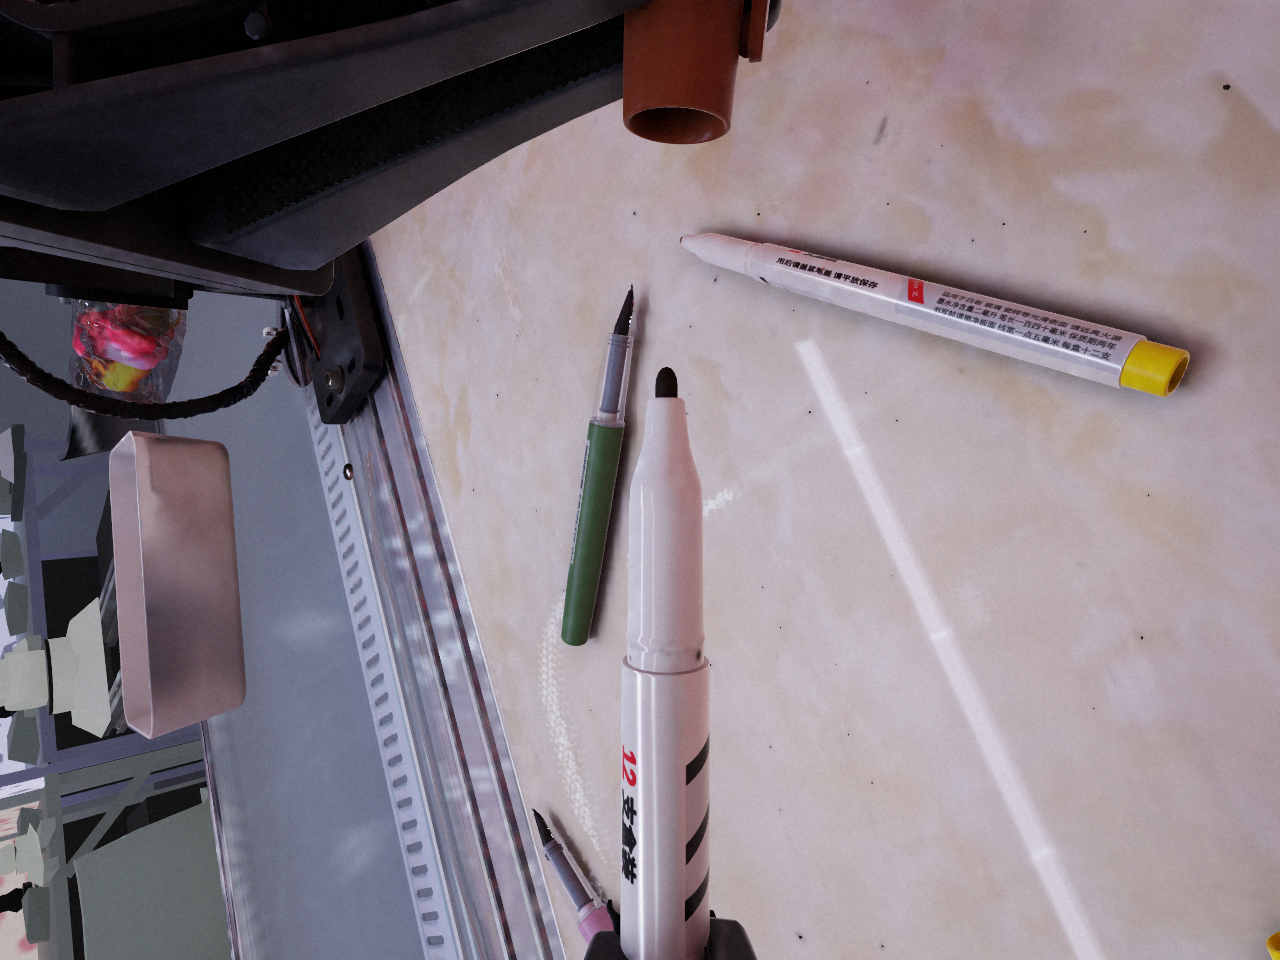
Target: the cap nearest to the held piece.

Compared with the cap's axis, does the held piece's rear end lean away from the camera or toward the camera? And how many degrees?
Toward, 2°
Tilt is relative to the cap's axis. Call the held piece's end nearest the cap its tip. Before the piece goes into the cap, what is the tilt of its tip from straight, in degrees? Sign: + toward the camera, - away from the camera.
-2°
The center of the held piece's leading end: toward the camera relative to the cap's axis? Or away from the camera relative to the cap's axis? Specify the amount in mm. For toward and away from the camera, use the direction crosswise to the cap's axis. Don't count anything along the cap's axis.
Away, 5.3 mm
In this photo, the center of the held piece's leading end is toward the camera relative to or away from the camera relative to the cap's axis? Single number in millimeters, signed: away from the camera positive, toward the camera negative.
+5.3
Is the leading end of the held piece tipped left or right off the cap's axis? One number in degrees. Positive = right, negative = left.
-3
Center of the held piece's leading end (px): (666, 366)
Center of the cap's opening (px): (676, 126)
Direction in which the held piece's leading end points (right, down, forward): [0.00, -1.00, -0.08]
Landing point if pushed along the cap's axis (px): (679, 145)
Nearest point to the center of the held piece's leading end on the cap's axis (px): (662, 364)
